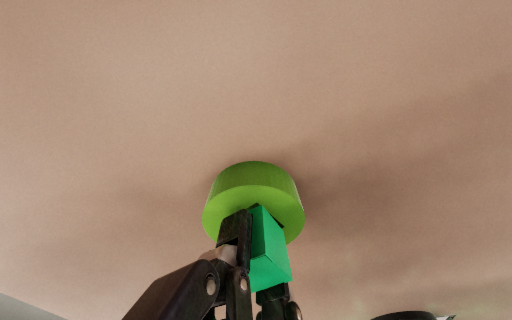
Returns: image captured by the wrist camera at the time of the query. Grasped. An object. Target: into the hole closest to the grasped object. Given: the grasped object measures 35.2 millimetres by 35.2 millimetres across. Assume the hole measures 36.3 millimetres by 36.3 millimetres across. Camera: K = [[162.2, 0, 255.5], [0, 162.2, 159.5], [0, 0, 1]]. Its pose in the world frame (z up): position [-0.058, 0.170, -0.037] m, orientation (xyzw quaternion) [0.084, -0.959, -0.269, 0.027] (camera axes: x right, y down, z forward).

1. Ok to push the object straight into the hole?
No. Twist the object 8° counterclockwise, as seen from its back end. Move the object 1.7 mm to the far side. Then guide it straight in.
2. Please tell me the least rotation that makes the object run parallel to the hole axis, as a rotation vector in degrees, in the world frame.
[-1, 1, 0]
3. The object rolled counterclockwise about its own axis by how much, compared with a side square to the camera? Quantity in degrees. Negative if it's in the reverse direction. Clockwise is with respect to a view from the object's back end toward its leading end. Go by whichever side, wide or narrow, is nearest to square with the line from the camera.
31
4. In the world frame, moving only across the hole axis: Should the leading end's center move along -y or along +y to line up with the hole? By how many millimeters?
1.7 mm +y
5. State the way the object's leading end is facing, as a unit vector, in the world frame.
[0.02, 0.02, -1.00]
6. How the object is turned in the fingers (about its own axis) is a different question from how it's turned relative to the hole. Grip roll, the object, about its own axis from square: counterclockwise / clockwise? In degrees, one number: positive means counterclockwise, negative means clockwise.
-7
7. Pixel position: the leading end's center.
(253, 226)
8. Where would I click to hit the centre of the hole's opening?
(253, 225)
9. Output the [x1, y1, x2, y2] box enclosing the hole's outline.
[221, 202, 284, 243]
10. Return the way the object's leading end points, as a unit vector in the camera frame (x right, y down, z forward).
[-0.03, -0.51, 0.86]
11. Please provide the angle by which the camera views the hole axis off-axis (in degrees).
53
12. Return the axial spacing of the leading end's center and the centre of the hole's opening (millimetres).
2.6
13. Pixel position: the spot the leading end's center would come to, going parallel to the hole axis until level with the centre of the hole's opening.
(253, 223)
